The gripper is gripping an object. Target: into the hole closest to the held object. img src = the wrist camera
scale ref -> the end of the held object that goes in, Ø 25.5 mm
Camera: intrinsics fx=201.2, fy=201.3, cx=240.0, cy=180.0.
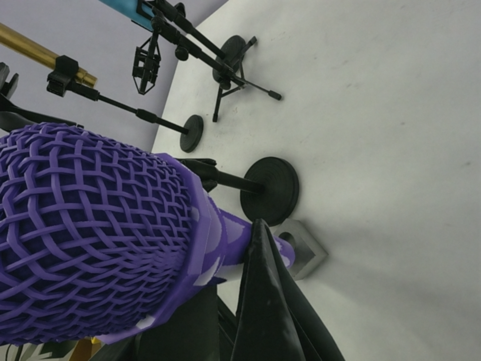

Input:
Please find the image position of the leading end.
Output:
[284, 255]
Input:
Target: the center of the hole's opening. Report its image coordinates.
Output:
[285, 243]
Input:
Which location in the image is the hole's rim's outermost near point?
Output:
[295, 242]
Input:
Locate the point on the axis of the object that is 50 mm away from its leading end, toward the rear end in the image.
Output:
[272, 253]
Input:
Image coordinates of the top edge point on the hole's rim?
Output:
[284, 231]
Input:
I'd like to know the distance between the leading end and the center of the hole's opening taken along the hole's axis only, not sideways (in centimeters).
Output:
1.22 cm
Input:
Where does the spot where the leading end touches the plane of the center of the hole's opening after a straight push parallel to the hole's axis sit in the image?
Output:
[290, 255]
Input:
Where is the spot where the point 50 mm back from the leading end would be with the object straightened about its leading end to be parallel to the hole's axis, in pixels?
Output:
[254, 256]
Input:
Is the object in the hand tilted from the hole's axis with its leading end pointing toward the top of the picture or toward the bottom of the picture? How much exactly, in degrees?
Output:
down, 3°
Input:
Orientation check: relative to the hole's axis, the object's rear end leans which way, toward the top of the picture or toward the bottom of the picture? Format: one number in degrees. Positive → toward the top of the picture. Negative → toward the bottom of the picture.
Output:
3
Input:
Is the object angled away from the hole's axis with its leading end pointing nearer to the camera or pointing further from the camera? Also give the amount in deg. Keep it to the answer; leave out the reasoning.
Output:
further, 23°
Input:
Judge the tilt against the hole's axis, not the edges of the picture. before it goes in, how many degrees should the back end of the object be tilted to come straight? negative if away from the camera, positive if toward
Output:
-23°
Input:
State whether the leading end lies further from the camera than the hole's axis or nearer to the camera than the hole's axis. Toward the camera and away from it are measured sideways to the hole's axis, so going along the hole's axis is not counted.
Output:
nearer
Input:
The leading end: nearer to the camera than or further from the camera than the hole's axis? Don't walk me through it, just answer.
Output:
nearer
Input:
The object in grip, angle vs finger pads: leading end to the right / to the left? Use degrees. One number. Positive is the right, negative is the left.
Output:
0
